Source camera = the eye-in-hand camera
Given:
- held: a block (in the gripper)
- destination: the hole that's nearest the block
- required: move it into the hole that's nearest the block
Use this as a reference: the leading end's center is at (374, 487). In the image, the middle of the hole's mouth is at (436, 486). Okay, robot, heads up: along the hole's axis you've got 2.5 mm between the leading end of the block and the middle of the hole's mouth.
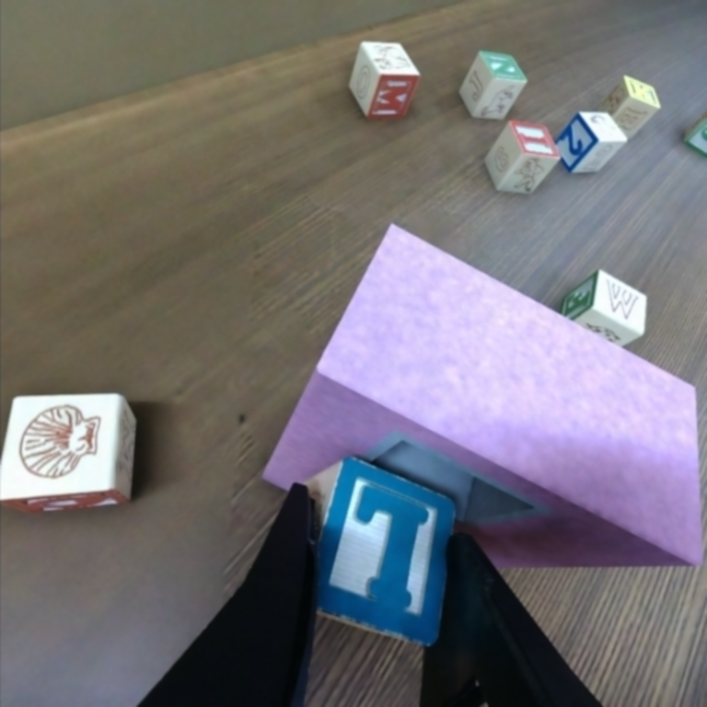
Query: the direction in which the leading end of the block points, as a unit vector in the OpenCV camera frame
[0.26, -0.81, 0.53]
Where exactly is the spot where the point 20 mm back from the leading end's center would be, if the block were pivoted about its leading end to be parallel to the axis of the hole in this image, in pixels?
(345, 567)
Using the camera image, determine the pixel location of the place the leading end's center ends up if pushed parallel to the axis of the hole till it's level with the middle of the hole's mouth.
(377, 478)
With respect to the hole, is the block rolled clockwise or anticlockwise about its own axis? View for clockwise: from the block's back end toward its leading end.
Clockwise
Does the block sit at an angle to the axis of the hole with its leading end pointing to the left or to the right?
Left
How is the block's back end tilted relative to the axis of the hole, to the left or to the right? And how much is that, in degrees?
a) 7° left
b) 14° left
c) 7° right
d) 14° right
c
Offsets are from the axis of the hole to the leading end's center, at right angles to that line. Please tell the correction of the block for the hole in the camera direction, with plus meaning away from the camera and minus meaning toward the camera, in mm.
-10.7 mm
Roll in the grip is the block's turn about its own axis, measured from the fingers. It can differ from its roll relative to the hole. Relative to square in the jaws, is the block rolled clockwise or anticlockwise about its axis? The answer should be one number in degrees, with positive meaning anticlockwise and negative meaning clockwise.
-8
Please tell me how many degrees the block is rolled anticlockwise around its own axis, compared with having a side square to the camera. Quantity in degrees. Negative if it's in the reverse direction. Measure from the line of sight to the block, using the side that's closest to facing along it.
-22
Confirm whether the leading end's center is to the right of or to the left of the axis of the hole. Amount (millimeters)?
Left, 14.1 mm
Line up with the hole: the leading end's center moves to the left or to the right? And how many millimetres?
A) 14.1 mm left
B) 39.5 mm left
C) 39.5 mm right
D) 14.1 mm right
D
